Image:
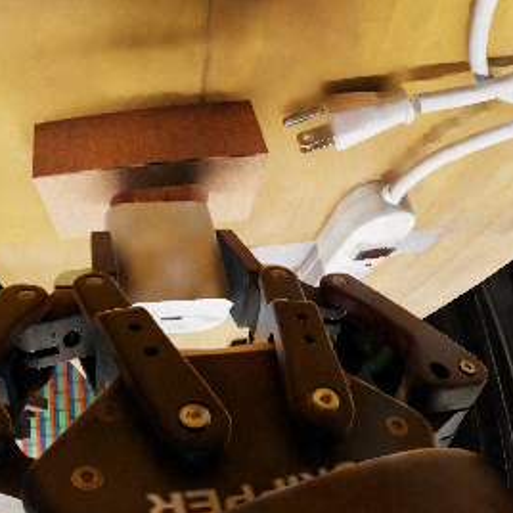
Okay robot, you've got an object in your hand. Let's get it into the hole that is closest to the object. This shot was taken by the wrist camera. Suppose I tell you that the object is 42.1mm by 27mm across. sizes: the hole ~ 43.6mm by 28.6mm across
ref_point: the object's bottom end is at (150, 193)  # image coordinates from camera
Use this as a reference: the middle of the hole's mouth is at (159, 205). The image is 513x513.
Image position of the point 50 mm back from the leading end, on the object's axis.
(168, 299)

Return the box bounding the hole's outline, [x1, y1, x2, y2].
[109, 184, 208, 224]

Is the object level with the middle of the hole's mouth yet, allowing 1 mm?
Yes

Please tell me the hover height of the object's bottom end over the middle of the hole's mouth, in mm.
0.2 mm

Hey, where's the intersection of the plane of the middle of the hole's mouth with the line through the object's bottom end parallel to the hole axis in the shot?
(150, 192)

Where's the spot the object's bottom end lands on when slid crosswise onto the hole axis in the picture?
(159, 205)

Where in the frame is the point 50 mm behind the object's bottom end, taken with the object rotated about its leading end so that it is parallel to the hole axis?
(166, 306)

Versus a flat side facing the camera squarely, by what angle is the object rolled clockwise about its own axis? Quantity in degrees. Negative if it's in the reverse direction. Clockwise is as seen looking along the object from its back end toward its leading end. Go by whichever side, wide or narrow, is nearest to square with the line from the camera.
13

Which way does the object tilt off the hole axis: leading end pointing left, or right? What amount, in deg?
Left, 2°

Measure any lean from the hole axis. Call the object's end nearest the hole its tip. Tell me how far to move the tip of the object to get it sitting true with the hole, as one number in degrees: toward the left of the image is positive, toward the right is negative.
-2°

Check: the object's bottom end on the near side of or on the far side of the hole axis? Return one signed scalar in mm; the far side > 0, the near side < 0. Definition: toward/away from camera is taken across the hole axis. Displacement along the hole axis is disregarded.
-11.2

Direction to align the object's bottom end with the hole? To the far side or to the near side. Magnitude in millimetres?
Far side, 11.2 mm

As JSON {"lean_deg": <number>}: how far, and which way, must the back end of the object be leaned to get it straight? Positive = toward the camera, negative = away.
{"lean_deg": -7}

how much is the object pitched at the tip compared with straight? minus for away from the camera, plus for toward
-7°

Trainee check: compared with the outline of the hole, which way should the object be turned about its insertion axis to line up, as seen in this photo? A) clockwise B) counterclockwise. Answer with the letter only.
B

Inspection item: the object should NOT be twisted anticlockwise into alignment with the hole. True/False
False
